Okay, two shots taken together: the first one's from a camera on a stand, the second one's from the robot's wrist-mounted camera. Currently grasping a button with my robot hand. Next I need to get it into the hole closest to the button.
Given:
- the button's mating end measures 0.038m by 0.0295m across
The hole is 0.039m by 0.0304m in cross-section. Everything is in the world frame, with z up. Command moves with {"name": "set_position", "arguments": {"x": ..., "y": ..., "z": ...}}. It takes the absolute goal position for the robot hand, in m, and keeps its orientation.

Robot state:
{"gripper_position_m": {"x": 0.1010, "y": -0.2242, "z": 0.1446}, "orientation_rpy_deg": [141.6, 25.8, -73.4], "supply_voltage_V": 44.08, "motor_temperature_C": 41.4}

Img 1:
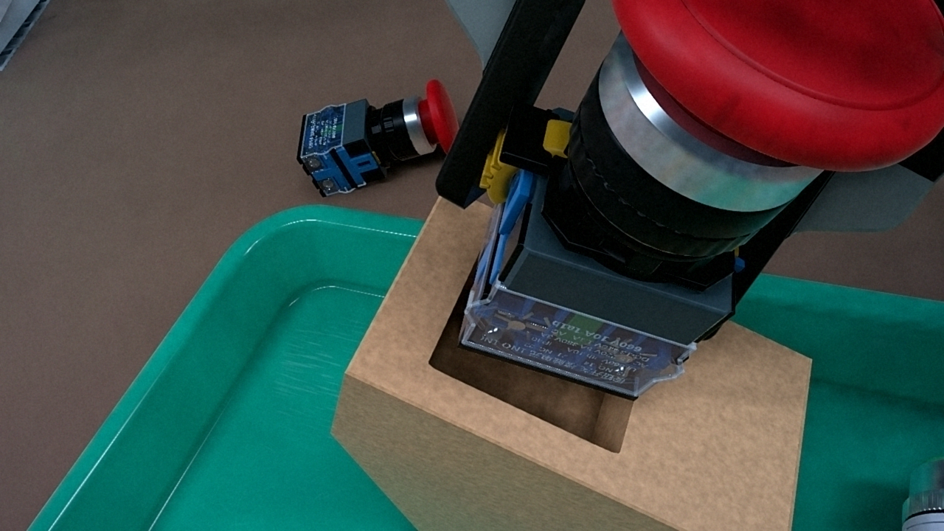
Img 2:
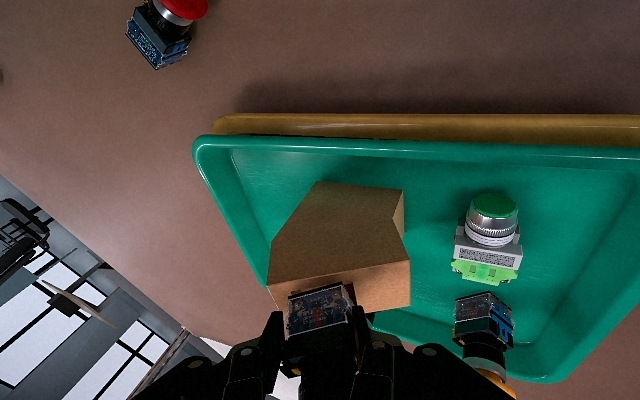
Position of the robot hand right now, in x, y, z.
{"x": 0.1010, "y": -0.2242, "z": 0.1446}
